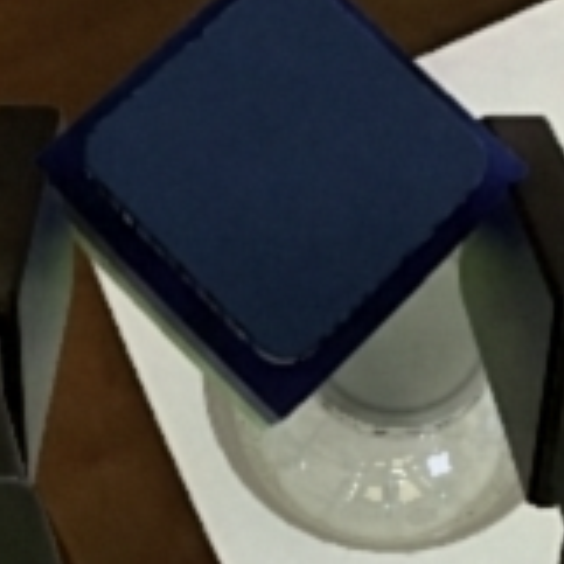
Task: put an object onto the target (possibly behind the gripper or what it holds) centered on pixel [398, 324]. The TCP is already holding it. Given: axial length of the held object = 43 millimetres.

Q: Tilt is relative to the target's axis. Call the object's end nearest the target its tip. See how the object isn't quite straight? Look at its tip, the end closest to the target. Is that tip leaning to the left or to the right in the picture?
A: Left
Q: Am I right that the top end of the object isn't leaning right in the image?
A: No
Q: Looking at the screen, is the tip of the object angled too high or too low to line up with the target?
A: Too high
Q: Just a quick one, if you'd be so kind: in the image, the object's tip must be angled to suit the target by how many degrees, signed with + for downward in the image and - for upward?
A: +2.1°
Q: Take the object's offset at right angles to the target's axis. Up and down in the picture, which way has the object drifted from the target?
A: Up
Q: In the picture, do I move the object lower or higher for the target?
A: Move it lower in the picture.
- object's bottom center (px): (263, 239)
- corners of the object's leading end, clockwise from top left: (67, 233), (264, 54), (456, 240), (262, 433)
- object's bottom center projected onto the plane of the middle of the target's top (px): (276, 278)
